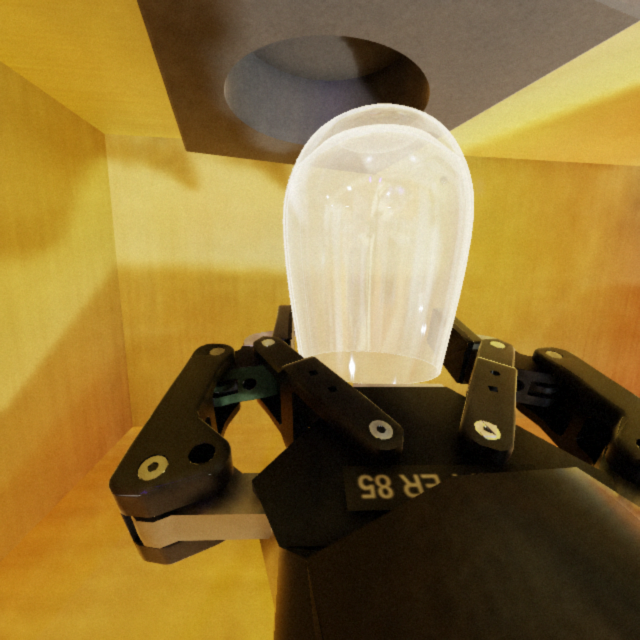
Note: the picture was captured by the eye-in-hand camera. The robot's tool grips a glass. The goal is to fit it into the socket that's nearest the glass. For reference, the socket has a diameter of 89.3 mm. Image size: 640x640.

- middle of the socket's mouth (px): (326, 108)
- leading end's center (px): (376, 132)
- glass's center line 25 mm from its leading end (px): (374, 189)
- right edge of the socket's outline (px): (426, 106)
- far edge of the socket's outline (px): (331, 146)
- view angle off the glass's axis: 64 deg
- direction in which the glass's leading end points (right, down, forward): [0.02, -1.00, -0.09]
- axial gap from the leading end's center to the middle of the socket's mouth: 10.8 mm
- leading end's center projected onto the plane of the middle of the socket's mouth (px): (377, 106)
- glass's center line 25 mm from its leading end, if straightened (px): (373, 190)
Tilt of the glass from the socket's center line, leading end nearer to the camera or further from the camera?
further
